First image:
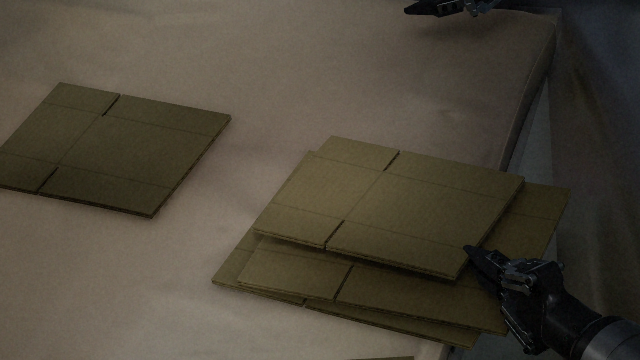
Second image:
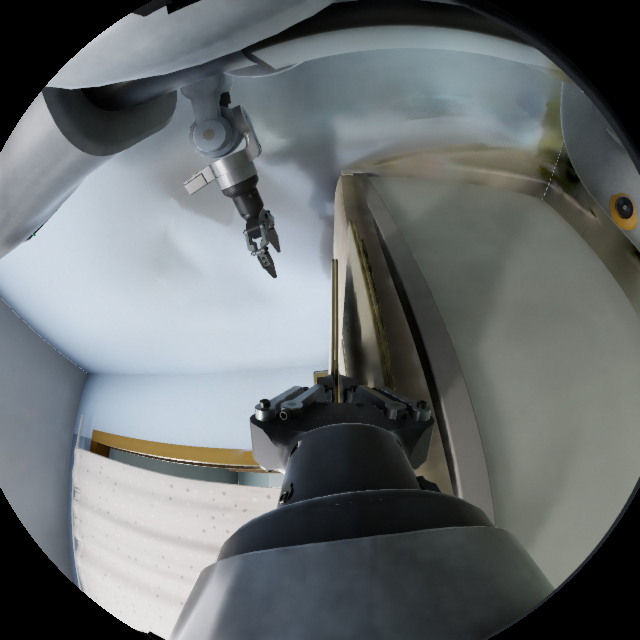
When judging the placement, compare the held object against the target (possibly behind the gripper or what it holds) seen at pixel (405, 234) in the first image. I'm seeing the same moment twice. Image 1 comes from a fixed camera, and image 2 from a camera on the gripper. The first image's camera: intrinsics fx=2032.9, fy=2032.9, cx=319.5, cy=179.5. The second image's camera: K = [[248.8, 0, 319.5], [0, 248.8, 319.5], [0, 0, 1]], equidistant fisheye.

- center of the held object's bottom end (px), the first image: (389, 206)
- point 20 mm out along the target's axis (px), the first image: (404, 218)
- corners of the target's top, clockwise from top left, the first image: (317, 147), (572, 188), (506, 332), (234, 281)
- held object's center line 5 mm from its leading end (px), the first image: (389, 202)
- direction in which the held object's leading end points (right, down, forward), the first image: [0.04, 0.83, 0.55]
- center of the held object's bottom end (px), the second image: (334, 361)
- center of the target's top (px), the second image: (355, 361)
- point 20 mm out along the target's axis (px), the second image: (339, 362)
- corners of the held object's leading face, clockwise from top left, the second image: (338, 258), (338, 426), (331, 428), (333, 331)
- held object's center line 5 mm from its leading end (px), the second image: (331, 361)
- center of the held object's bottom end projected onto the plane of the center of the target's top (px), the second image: (353, 359)
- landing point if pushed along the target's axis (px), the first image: (392, 226)
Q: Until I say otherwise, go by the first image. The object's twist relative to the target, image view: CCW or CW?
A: CW
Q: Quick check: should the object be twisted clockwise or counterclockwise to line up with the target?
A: counterclockwise
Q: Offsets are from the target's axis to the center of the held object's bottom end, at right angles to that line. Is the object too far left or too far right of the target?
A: left
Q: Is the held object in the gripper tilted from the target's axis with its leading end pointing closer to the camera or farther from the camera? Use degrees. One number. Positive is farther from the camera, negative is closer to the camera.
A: -5
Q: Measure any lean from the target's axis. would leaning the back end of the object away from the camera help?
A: no
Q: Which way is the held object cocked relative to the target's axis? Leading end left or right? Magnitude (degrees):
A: left, 4 degrees
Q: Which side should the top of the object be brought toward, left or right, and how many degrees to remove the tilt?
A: Left, 4°
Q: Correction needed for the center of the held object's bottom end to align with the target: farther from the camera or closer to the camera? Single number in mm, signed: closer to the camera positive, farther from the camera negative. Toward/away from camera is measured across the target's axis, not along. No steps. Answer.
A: +14.0
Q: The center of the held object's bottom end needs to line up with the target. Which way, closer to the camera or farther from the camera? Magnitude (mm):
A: closer, 14.0 mm
